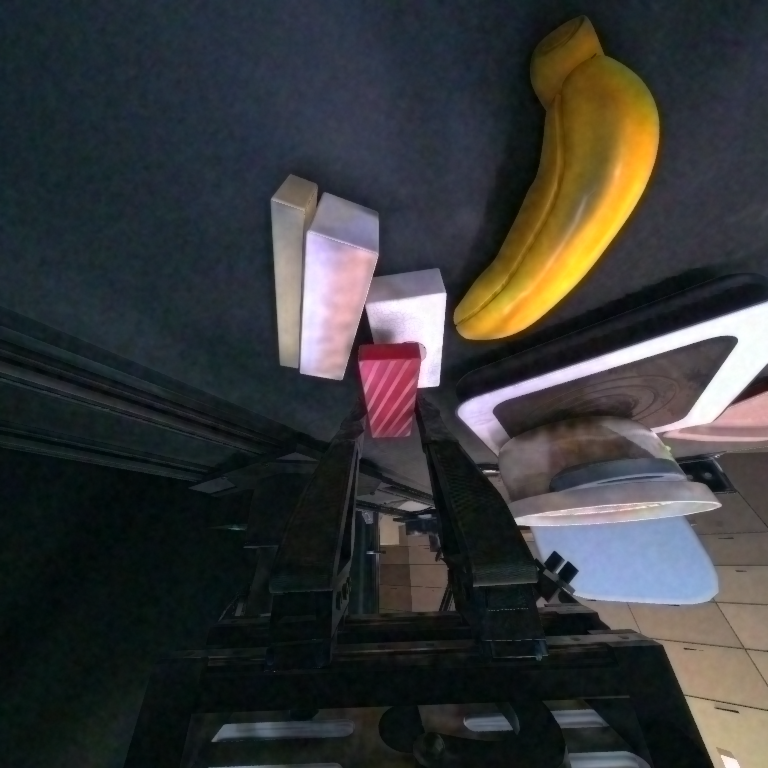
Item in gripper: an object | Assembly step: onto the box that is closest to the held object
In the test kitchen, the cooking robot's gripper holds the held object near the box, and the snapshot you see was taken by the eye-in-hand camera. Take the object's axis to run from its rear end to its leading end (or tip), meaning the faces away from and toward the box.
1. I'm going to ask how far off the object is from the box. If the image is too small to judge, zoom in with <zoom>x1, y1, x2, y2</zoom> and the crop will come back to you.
<zoom>310, 310, 460, 460</zoom>
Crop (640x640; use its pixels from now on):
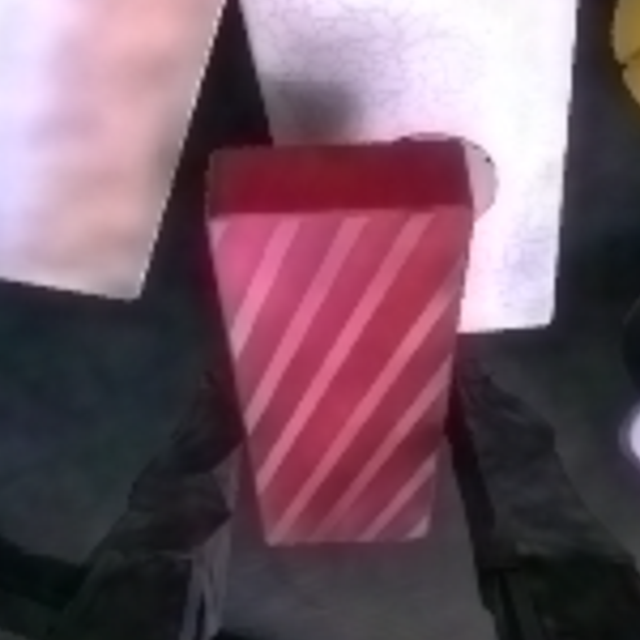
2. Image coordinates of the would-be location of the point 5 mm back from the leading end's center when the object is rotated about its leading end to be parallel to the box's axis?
[342, 389]
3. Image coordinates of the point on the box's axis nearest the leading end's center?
[435, 302]
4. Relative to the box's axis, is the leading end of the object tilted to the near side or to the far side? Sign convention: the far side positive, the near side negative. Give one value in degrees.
-1
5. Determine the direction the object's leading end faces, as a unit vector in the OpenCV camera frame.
[-0.03, -0.81, 0.58]
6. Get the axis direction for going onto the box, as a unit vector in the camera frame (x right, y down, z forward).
[-0.02, -0.81, 0.59]
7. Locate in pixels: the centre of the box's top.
[423, 192]
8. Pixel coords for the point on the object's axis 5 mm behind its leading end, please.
[342, 389]
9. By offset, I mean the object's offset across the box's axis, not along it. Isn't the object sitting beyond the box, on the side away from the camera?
Yes
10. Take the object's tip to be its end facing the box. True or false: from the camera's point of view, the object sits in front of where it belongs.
False
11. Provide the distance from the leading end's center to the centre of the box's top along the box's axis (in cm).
1.76
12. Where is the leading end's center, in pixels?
[340, 355]
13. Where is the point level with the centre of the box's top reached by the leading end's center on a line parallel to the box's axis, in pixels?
[337, 248]
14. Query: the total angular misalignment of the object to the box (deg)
1
